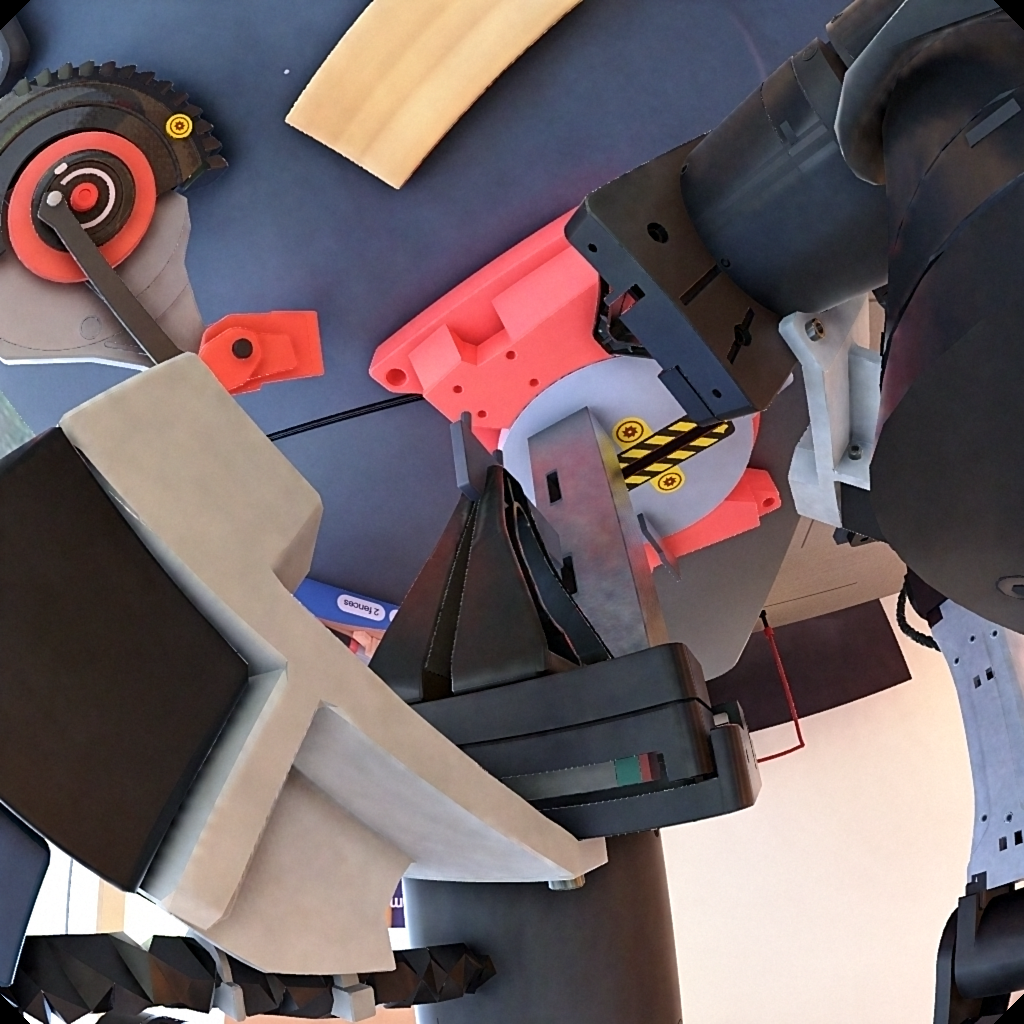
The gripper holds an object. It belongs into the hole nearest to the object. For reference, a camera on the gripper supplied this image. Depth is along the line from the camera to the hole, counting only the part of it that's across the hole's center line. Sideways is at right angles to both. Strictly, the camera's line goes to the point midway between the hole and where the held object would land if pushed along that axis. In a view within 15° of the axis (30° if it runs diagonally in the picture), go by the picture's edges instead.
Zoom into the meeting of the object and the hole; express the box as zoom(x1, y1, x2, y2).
zoom(490, 510, 600, 620)
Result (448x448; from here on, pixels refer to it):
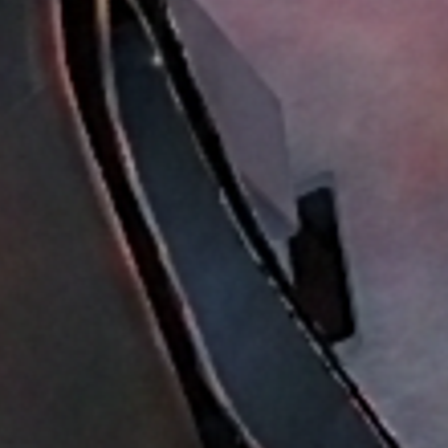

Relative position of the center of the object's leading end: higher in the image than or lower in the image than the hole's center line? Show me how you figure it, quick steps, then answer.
Leading end at (273, 174), hole at (317, 267)
Gap along the axis ≈ 11.6 mm
Pushed straight in, it lands at (334, 230)
Its miss has a component of 38.4 px toward the top of the picture
Scale that way ≈ 10.54 px/mm
Offset = 38.4 / 10.54 = 3.6 mm
Answer: Higher

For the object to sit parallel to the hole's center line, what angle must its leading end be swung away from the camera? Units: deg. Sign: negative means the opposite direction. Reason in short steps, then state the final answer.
If it were straight, the object would be seen about 43° from end-on
It's seen about 39° from end-on
Its tail end leans 43 - 39 = 4° nearer to the camera, so its leading end points further from the camera
Answer: -4

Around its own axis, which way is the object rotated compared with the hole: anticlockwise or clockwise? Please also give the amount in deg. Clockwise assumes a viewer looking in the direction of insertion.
1 degree clockwise

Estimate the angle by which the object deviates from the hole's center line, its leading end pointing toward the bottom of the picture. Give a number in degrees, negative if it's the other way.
3
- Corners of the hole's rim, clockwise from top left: (281, 204), (330, 182), (355, 335), (304, 356)
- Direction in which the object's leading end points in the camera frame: [0.49, 0.53, 0.69]
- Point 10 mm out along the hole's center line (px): (265, 220)
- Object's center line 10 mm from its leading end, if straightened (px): (216, 120)
